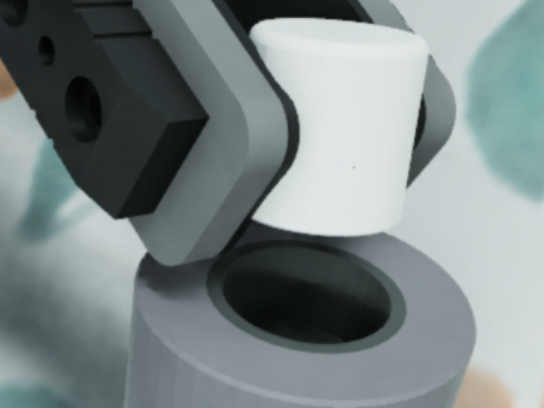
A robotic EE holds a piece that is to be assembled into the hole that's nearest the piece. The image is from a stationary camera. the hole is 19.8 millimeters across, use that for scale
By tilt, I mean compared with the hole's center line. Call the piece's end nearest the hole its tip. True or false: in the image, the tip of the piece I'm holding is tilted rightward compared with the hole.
True
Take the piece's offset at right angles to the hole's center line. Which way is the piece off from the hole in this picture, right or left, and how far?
Left, 0.8 mm
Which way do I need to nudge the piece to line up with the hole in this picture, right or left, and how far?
Right, 0.8 mm
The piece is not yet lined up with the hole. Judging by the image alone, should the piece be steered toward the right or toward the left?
Toward the right
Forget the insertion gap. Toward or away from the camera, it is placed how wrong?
Too much toward the camera
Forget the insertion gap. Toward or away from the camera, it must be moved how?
Away from the camera
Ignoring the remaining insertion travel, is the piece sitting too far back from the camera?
No.
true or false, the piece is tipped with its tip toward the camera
true
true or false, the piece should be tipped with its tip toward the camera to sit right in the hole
false
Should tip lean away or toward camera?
away
